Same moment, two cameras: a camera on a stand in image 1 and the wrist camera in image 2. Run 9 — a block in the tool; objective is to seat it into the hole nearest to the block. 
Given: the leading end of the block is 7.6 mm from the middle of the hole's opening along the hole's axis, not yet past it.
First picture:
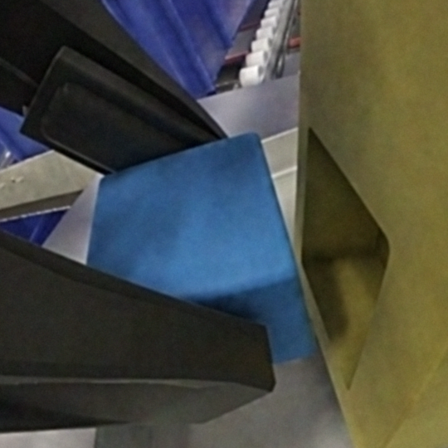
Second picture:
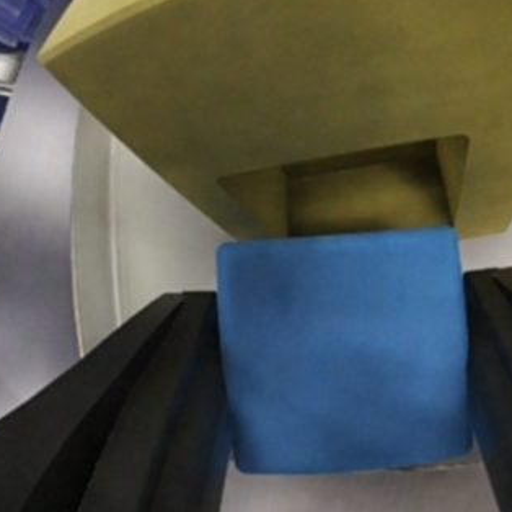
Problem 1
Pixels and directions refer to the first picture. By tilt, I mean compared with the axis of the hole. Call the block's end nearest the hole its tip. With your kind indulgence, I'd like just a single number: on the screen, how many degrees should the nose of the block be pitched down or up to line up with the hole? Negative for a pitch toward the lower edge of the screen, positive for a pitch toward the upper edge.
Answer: -8°
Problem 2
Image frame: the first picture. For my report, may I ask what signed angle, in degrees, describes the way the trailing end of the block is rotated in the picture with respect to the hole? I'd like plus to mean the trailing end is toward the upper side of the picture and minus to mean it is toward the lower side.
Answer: -8°
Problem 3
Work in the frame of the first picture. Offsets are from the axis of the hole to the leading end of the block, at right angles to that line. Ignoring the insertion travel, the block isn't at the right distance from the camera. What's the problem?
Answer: It's too far from the camera.
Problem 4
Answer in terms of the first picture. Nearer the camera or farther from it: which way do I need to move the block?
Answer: Nearer the camera.
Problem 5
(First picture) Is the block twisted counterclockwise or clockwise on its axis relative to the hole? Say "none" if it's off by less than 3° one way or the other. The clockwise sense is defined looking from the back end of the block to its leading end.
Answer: clockwise
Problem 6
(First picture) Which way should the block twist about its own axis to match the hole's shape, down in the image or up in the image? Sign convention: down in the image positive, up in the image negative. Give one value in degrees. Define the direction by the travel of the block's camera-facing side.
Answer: -11
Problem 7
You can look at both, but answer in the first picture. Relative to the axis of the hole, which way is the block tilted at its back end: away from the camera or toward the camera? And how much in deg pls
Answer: 10° away
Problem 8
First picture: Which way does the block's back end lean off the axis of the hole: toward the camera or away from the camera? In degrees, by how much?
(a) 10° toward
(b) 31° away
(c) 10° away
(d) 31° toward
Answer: c
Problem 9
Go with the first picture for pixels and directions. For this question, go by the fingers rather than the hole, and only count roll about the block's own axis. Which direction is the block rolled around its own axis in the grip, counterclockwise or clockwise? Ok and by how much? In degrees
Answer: 1° clockwise
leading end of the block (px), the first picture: (289, 244)
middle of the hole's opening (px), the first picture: (330, 256)
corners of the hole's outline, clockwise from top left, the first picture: (308, 123), (391, 245), (348, 393), (300, 261)
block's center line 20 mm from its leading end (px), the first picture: (198, 268)
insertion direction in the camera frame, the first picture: [0.99, -0.11, 0.12]
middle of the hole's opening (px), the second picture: (356, 209)
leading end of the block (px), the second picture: (336, 247)
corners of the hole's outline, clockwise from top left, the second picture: (212, 178), (470, 132), (453, 230), (289, 254)
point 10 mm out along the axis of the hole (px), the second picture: (361, 257)
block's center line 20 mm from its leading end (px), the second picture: (344, 351)
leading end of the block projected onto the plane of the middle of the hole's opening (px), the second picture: (333, 212)
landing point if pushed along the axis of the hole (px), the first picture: (324, 240)
